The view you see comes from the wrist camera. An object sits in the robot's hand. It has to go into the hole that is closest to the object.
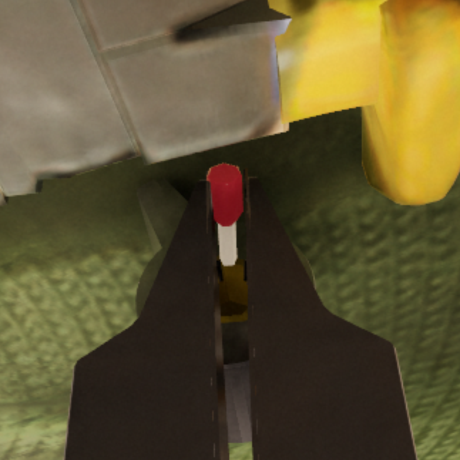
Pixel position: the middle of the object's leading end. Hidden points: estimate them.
(228, 261)
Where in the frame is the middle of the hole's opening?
(224, 288)
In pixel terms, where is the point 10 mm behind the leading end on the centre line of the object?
(225, 207)
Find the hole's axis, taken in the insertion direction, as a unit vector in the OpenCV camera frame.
[0.13, 0.60, 0.79]
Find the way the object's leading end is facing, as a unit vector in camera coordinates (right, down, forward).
[0.06, 0.65, 0.75]
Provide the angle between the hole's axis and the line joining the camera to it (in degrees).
38.1
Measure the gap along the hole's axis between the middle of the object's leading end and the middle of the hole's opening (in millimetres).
1
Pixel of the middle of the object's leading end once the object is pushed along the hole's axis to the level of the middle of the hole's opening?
(229, 268)
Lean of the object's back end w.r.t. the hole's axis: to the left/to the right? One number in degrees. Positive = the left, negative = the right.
-4.5
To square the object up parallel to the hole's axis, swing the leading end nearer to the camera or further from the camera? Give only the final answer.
further
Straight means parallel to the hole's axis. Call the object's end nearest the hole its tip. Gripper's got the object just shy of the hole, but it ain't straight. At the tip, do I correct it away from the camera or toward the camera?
Away
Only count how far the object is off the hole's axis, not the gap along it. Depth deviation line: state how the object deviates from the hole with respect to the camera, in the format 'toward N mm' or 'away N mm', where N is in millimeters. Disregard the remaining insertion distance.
away 3 mm
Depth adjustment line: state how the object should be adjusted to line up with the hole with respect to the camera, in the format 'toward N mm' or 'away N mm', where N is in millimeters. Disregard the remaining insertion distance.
toward 3 mm
